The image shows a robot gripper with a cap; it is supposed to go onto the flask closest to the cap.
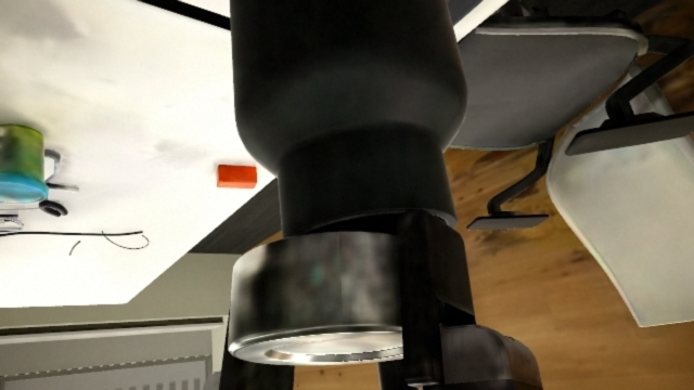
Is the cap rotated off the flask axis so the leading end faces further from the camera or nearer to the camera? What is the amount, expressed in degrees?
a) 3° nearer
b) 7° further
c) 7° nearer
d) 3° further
b
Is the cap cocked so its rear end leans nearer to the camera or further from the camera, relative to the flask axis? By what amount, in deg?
nearer, 7°
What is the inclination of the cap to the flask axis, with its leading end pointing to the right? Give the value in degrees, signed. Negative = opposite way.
4
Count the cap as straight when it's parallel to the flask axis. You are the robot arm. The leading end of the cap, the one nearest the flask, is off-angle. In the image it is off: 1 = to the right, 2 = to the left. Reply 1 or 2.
1
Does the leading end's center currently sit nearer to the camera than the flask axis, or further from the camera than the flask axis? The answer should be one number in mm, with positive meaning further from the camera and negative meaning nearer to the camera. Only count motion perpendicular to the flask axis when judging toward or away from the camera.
1.5
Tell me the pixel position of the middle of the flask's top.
x=370, y=238
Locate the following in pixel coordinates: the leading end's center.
x=338, y=269
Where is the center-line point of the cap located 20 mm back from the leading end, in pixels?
x=341, y=344
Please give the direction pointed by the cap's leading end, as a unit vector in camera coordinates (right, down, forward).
[-0.05, -0.89, 0.45]
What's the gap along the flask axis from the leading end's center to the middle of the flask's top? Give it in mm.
7.1 mm
